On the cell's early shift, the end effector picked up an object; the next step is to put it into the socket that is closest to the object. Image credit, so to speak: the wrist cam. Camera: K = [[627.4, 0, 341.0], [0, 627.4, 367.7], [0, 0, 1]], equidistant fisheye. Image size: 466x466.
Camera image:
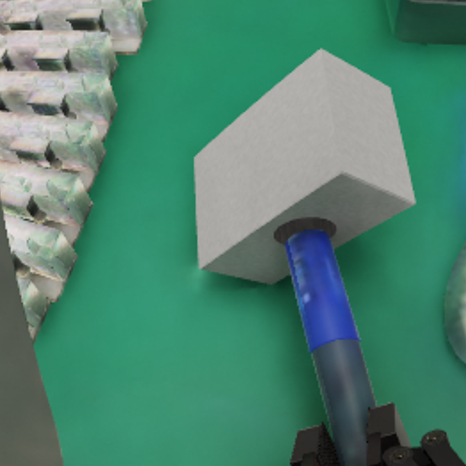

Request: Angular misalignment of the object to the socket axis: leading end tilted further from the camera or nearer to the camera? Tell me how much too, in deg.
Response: further, 1°
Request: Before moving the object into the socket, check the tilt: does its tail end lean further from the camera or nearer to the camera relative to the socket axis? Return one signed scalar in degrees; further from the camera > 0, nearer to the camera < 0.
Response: -1
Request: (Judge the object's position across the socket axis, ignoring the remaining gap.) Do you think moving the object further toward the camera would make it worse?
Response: No
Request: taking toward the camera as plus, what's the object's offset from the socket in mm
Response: -3.1 mm
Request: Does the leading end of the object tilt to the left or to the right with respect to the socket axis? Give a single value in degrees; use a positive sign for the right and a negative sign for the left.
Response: -7
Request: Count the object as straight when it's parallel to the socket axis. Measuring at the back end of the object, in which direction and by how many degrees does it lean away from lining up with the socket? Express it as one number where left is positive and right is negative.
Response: -7°
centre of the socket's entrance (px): [305, 232]
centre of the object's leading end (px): [306, 239]
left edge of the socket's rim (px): [273, 236]
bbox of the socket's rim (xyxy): [274, 217, 336, 246]
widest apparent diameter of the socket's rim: 63 px
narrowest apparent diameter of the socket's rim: 28 px
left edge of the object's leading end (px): [284, 244]
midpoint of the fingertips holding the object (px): [354, 427]
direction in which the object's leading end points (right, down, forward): [-0.25, -0.93, 0.27]
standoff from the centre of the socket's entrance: 1.2 mm
